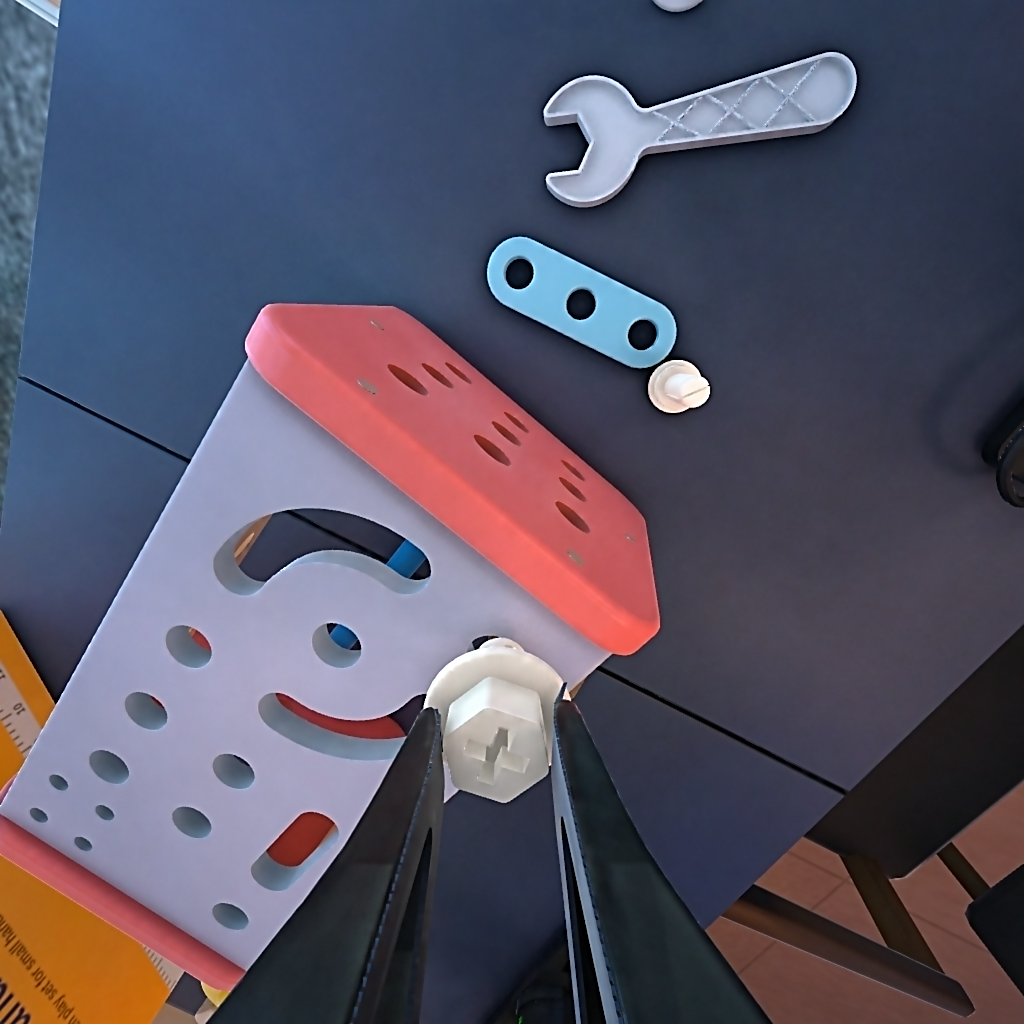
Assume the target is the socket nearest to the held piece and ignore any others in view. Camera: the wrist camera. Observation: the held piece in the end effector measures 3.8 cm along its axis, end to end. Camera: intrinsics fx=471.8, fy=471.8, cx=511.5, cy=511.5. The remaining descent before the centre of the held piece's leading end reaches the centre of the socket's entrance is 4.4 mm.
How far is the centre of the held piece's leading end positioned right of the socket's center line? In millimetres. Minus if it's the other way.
2.0
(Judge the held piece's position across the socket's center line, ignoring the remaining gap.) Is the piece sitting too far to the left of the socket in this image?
No
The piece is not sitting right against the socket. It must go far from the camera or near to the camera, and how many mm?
Far from the camera, by 4.6 mm.
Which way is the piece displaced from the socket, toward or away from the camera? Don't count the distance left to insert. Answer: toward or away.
toward
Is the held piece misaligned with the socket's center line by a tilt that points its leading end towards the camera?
no
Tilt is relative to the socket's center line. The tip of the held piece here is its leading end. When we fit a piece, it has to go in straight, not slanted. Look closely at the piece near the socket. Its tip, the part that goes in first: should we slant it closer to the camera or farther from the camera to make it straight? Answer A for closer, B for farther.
A
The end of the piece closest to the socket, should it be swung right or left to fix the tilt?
It should be swung right.
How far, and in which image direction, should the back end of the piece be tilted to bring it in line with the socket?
6° to the left
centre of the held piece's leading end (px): (499, 657)
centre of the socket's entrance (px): (491, 659)
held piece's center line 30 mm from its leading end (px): (495, 729)
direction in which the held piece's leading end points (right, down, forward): [0.00, -0.21, 0.98]
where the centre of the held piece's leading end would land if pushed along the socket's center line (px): (502, 648)
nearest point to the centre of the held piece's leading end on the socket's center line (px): (488, 668)
